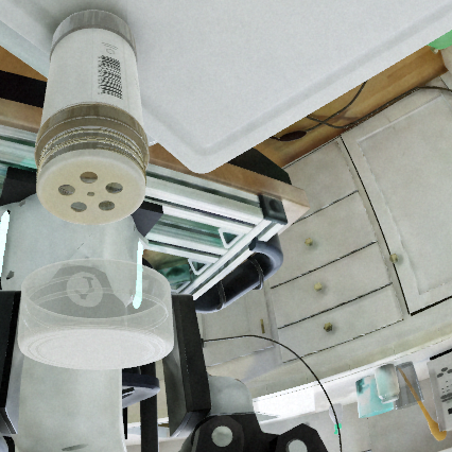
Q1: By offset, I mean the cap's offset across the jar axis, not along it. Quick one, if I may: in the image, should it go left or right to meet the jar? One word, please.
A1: left
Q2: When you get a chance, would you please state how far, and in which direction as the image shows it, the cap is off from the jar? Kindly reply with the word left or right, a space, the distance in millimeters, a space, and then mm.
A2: right 2 mm
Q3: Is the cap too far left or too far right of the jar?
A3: right
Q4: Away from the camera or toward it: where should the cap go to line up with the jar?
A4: Away from it
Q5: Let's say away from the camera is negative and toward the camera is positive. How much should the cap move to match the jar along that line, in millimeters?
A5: -5 mm
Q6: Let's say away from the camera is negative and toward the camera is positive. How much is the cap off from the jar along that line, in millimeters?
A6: +5 mm
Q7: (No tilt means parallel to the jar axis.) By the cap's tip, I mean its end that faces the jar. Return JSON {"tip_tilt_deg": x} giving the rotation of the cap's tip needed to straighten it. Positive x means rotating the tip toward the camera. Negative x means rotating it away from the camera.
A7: {"tip_tilt_deg": -3}
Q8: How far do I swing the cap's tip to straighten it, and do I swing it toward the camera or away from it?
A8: 3°, away from the camera
